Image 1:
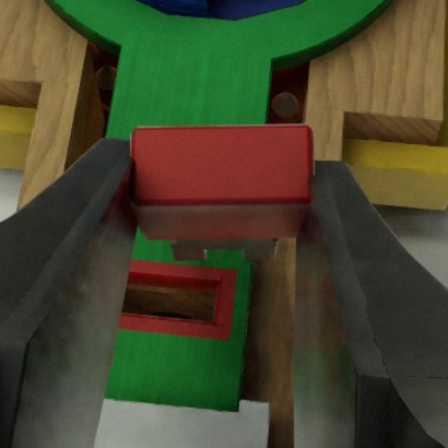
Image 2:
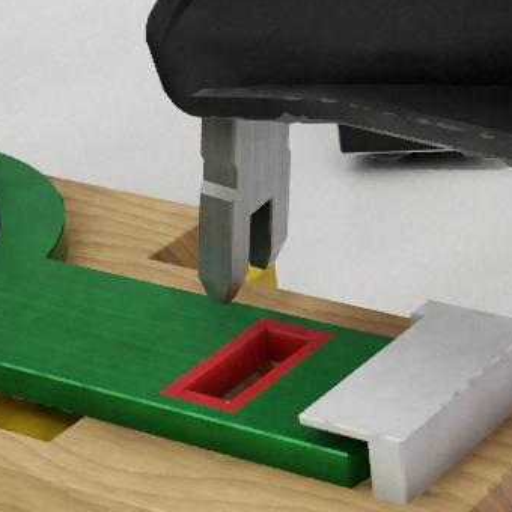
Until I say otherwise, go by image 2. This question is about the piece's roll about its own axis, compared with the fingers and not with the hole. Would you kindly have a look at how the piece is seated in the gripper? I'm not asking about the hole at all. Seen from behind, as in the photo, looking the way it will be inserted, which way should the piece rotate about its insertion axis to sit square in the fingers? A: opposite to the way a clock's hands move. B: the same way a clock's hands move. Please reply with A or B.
B

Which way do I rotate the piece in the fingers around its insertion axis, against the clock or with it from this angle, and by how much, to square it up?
With the clock, 7.1°

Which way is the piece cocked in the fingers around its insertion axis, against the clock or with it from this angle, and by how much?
Against the clock, 7.1°

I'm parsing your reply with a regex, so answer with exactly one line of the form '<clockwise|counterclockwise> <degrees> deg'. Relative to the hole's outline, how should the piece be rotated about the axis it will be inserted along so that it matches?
clockwise 6.7 deg

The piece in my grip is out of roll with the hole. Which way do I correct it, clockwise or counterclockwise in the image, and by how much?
Clockwise, by 6.7°.

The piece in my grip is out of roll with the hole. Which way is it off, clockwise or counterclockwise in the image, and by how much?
Counterclockwise, by 6.7°.

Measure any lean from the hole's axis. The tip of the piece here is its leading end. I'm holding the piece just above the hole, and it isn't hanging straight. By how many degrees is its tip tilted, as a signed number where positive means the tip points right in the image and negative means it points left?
-7.3°

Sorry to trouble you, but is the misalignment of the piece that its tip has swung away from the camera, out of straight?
Yes

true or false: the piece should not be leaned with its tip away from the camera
true

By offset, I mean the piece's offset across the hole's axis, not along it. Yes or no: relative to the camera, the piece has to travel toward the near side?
Yes

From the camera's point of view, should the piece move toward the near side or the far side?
Toward the near side.

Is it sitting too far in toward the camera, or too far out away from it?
Too far out away from it
